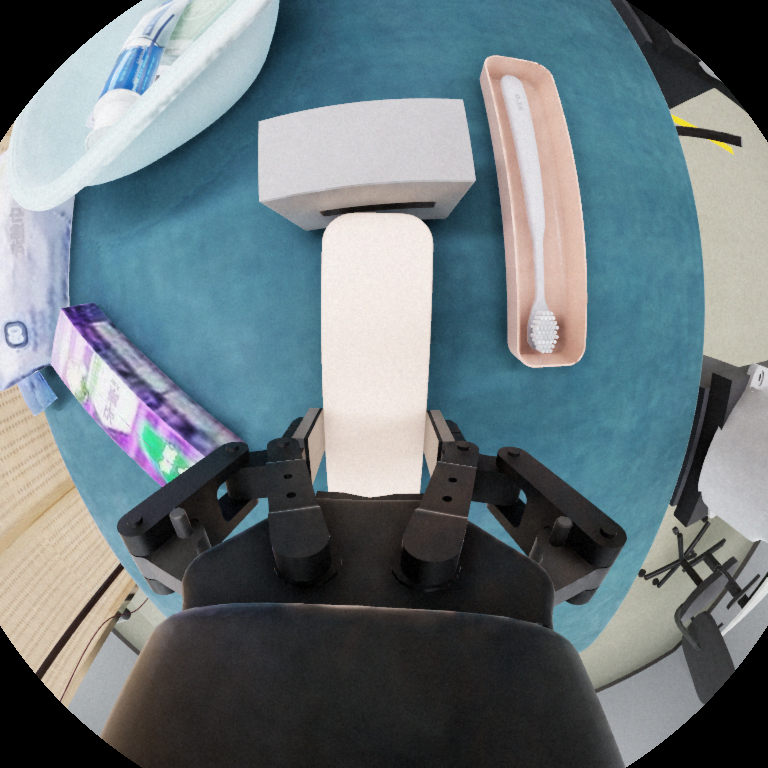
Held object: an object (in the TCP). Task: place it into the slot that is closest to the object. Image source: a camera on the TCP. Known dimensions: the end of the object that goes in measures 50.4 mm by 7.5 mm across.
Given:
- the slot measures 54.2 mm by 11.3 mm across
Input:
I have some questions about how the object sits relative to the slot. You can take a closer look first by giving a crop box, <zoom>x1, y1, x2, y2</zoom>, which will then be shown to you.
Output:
<zoom>180, 90, 610, 520</zoom>
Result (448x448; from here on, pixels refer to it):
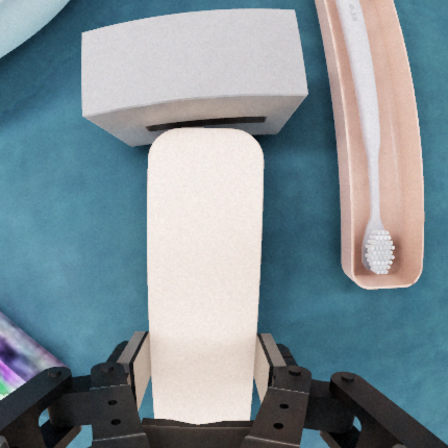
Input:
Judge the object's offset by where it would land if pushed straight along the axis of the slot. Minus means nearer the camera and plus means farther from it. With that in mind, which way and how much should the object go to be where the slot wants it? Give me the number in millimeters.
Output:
+3.0 mm
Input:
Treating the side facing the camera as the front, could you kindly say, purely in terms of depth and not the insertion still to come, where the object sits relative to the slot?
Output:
In front of it
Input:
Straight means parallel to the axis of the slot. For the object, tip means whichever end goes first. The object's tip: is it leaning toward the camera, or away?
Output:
away
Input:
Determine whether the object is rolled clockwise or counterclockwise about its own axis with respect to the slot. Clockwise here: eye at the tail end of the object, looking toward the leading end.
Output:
Clockwise
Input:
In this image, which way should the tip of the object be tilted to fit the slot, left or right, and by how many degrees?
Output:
Left, 5 degrees
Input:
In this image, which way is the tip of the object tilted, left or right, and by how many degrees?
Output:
Right, 5 degrees
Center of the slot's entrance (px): (206, 122)
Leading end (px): (206, 129)
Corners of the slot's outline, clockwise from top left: (144, 126), (267, 116), (264, 122), (149, 131)
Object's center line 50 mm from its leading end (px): (204, 239)
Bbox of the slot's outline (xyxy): [144, 116, 267, 131]
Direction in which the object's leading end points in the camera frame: [0.02, -0.96, -0.26]
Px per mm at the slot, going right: 2.2
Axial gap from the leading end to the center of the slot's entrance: 4.2 mm
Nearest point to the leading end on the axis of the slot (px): (206, 130)
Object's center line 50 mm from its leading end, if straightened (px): (215, 238)
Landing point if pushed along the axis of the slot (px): (205, 120)
